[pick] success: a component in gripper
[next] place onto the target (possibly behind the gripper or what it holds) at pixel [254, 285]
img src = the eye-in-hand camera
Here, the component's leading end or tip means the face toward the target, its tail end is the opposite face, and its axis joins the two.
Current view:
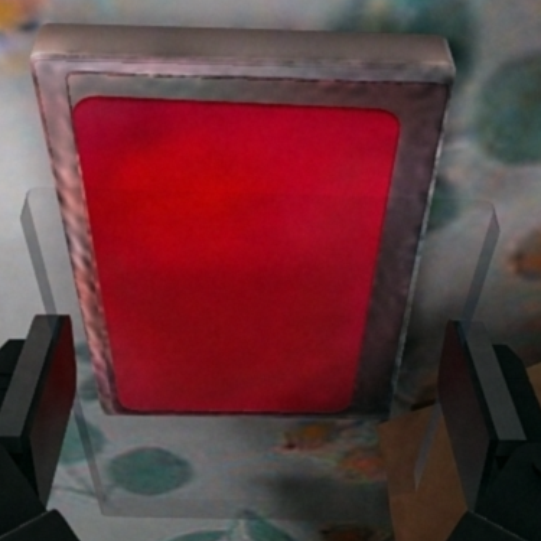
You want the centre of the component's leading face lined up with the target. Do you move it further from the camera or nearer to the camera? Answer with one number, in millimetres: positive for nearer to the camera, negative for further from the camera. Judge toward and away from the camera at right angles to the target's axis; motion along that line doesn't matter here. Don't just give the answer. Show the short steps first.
Leading end at (262, 385), target at (254, 285)
Gap along the axis ≈ 22.4 mm
Pushed straight on, it lands at (261, 308)
Its miss has a component of 23.0 px further from the camera
Scale that way ≈ 2.61 px/mm
Offset = 23.0 / 2.61 = 8.8 mm
So: 8.8
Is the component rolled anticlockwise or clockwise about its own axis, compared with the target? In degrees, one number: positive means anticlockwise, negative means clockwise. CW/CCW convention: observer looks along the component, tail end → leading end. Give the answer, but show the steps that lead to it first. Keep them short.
Across its leading end, its midline runs from (75, 382) to (446, 387)
Matched to the target, that would run from (75, 382) to (446, 388)
So it's rolled about 0°
So: 0
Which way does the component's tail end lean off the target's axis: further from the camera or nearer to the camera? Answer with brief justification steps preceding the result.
Leading end at (262, 385)
10 mm back along its center line: (262, 425)
If it were straight, that would be at (263, 424)
The difference has a component of 1.2 px further from the camera
At about 2.41 px/mm, that's 1.2 / 2.41 = 0.5 mm
Its tail end leans asin(0.5 / 10) = 3° that way, so its leading end points nearer to the camera
So: Further
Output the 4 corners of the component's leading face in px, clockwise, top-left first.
(24, 186), (517, 198), (404, 502), (105, 500)
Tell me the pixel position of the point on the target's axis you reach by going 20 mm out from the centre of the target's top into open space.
(255, 354)
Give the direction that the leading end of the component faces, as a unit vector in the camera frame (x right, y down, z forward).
[-0.01, -0.73, 0.68]
